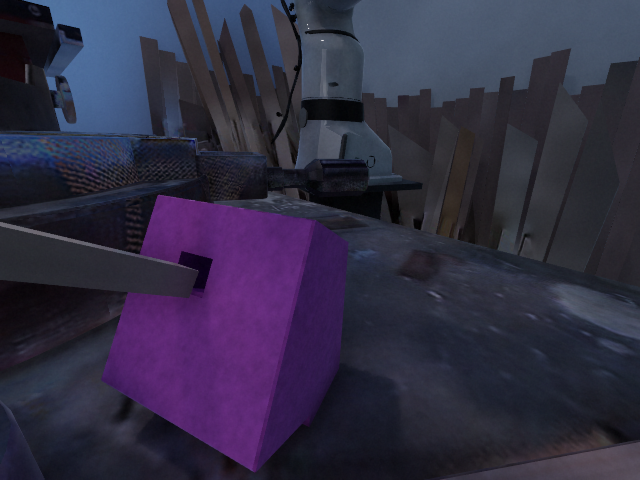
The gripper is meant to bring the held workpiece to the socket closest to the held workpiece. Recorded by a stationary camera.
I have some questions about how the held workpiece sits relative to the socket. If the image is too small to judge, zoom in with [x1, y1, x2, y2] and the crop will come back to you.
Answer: [30, 100, 270, 340]
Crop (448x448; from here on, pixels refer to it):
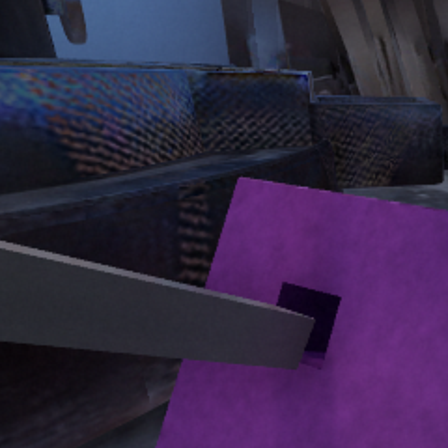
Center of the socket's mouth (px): [301, 324]
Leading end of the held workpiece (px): [285, 336]
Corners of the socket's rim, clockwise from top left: [283, 281], [341, 296], [321, 369], [263, 350]
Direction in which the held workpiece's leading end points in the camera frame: [0.33, 0.26, 0.91]
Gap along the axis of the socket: 2 mm
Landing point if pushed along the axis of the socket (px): [299, 337]
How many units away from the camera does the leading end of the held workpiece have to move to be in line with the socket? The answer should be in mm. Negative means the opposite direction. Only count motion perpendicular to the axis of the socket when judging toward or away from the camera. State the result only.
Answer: 0
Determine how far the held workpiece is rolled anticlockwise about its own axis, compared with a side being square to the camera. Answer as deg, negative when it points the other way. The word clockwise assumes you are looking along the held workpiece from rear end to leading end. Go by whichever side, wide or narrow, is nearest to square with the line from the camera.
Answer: -8
